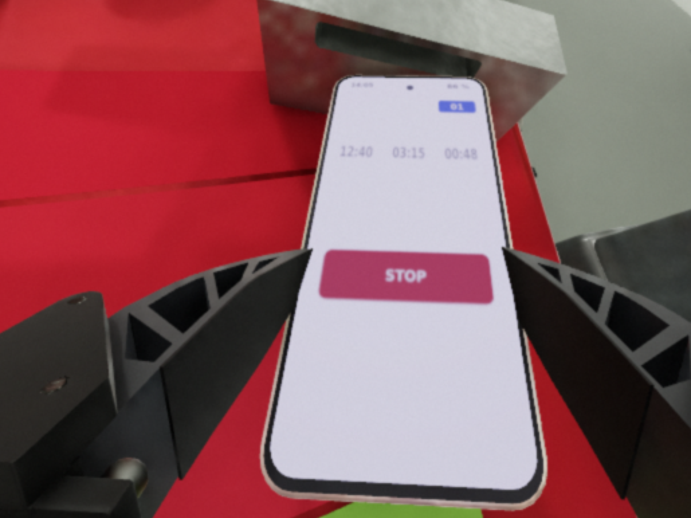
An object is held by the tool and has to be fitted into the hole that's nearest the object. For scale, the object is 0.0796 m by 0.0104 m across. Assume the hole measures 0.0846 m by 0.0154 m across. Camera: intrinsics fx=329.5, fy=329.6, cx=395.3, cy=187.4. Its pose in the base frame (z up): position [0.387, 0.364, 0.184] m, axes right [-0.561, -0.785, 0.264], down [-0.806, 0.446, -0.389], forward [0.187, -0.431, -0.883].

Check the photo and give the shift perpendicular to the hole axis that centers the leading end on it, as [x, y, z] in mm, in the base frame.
[5.7, 7.3, 12.9]
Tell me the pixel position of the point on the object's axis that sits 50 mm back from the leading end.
(408, 154)
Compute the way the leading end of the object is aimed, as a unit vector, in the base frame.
[0.76, -0.64, -0.13]
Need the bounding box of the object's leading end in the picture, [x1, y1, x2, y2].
[345, 73, 475, 89]
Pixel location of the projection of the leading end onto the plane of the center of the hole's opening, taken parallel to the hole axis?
(410, 75)
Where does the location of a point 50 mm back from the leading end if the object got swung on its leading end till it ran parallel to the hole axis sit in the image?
(408, 163)
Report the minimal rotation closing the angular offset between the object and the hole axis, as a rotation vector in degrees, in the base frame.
[-5, -6, 2]
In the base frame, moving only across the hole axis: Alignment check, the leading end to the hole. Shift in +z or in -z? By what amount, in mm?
+z, 13 mm
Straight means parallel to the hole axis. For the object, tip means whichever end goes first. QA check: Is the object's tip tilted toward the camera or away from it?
The tip is tilted 7.9° away from the camera.
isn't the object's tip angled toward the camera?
no
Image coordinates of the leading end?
(410, 81)
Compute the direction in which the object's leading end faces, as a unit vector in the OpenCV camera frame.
[0.04, -0.84, 0.53]
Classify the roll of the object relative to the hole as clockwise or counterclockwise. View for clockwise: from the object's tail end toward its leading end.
Counterclockwise
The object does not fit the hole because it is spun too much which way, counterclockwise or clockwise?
counterclockwise
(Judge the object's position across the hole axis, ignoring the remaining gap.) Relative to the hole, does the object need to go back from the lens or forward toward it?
Forward toward the lens, 15 mm.
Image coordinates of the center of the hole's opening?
(400, 54)
